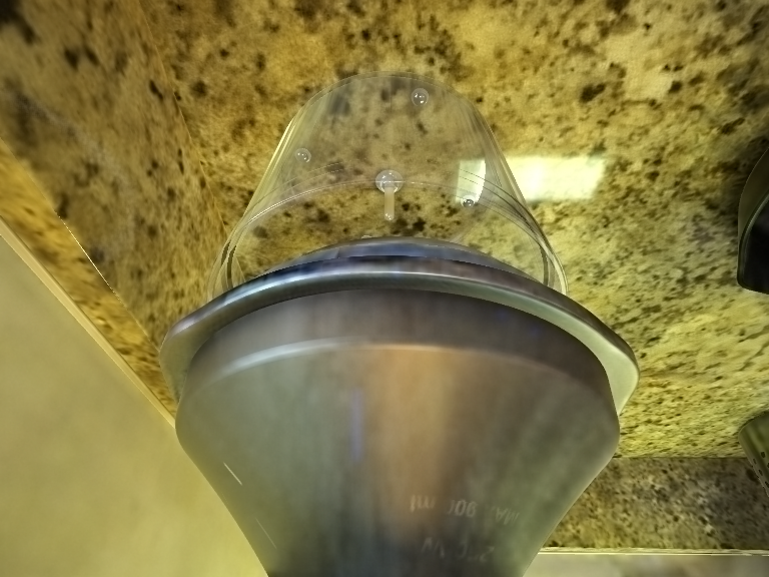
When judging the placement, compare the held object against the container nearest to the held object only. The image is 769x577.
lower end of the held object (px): (396, 343)
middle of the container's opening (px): (387, 328)
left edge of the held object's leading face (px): (251, 341)
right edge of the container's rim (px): (555, 328)
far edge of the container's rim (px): (387, 405)
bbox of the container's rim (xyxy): [217, 187, 560, 405]
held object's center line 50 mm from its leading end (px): (393, 489)
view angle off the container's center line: 53.4°
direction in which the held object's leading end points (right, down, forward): [0.03, -0.75, 0.66]
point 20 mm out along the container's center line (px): (386, 372)
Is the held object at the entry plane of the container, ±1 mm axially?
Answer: no
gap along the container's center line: 11.7 mm
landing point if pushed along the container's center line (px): (395, 318)
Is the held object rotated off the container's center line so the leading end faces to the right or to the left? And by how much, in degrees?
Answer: right, 1.1°
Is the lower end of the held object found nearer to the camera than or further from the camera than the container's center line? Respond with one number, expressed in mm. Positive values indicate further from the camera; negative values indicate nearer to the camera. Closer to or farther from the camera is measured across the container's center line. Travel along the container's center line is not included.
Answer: -6.2
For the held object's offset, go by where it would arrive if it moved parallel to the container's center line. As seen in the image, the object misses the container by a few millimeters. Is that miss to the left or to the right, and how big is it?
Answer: To the right, 3.4 mm
